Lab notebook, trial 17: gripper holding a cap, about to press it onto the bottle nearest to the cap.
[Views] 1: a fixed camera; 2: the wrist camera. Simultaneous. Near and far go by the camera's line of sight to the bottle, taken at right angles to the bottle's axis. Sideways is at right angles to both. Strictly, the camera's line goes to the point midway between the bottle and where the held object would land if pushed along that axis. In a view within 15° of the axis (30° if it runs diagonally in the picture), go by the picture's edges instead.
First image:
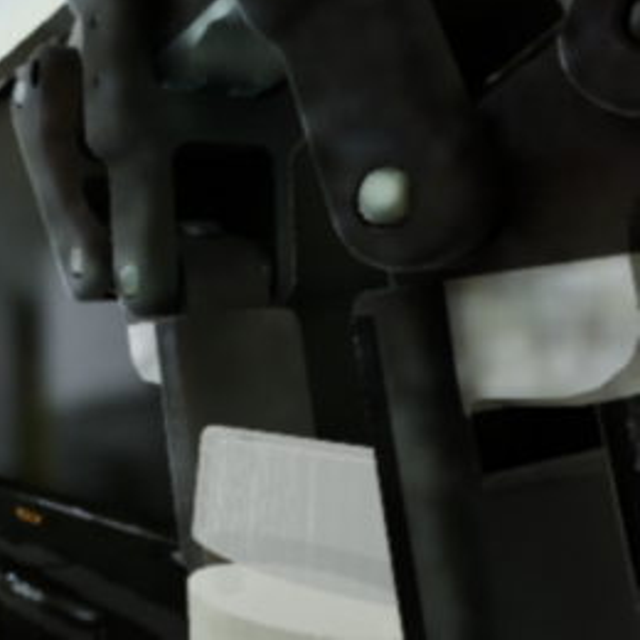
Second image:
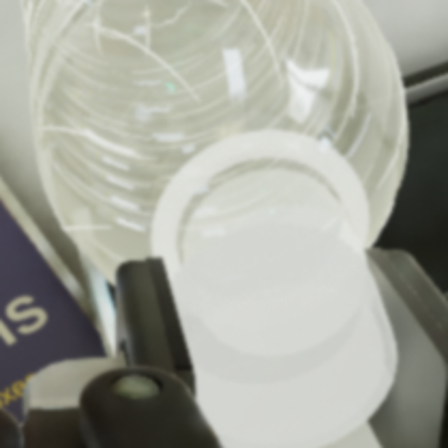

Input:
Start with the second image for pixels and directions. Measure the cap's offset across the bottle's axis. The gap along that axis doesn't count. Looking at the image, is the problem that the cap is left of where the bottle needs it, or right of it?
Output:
It's left of it.
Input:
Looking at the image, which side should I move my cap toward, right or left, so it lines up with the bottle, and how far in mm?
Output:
Right, 3.2 mm
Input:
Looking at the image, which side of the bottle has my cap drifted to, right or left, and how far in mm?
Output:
Left, 3.2 mm
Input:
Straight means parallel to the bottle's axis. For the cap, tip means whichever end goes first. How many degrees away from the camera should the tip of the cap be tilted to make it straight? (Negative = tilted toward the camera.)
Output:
5°
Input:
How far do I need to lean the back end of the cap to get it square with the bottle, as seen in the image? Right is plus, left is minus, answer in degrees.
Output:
4°
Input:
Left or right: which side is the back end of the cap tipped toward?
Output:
Left
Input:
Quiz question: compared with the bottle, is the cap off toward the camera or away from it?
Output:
Away from it
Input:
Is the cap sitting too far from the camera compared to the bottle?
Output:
Yes
